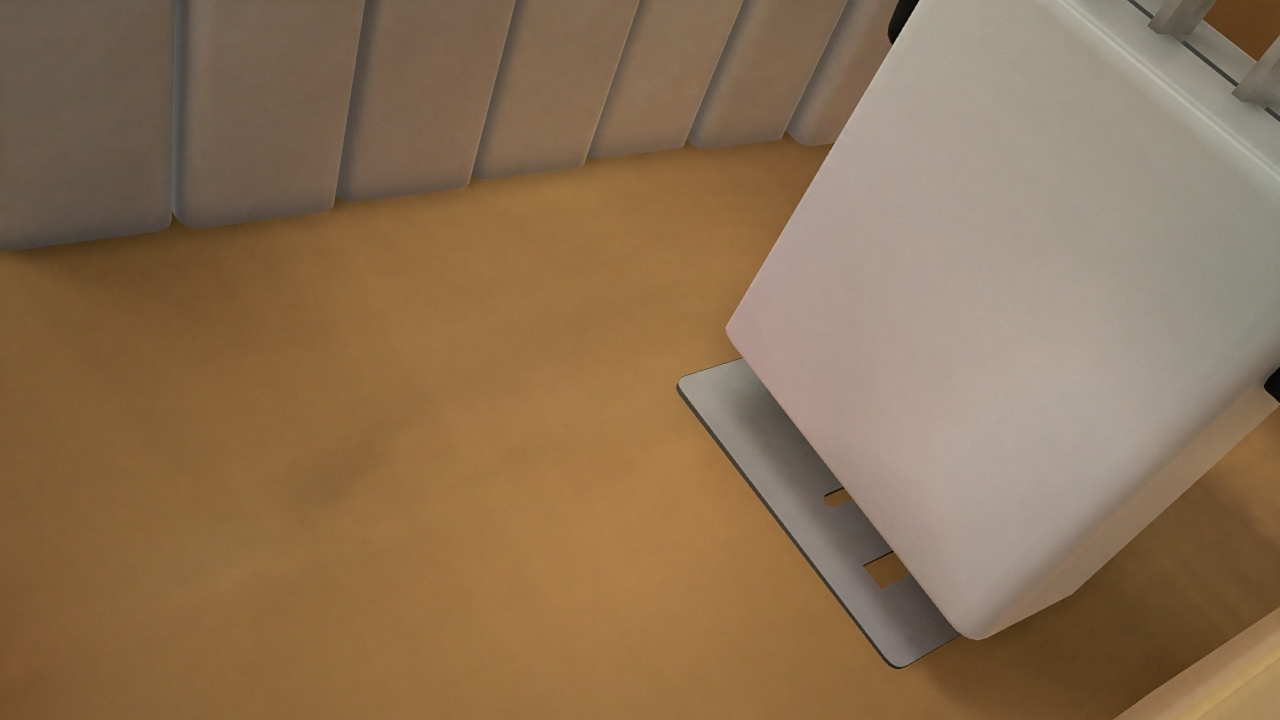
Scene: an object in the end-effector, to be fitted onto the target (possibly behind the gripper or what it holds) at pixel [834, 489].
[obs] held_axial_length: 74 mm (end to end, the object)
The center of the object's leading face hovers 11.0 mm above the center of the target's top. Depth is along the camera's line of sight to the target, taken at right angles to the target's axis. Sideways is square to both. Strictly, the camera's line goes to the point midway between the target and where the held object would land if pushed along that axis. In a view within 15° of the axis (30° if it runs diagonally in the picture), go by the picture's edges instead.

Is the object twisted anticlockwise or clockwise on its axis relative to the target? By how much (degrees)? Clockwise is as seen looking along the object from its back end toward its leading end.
1 degree clockwise
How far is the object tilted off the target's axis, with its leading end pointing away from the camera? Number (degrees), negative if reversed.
-5
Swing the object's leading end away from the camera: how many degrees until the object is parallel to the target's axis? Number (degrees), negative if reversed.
5
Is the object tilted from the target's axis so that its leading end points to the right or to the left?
left
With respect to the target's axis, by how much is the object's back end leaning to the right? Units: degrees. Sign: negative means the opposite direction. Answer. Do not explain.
2
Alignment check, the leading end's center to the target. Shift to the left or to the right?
left
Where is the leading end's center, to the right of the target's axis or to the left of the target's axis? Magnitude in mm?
4 mm right
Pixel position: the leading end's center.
[895, 452]
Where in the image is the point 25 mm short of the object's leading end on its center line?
[1000, 322]
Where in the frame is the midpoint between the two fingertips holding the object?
[1078, 214]
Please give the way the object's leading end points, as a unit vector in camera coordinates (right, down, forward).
[-0.37, 0.68, 0.64]
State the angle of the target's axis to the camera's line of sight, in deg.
46
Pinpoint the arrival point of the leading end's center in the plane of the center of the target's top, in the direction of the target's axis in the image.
[860, 499]
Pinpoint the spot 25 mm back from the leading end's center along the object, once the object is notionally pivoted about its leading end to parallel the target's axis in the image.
[989, 325]
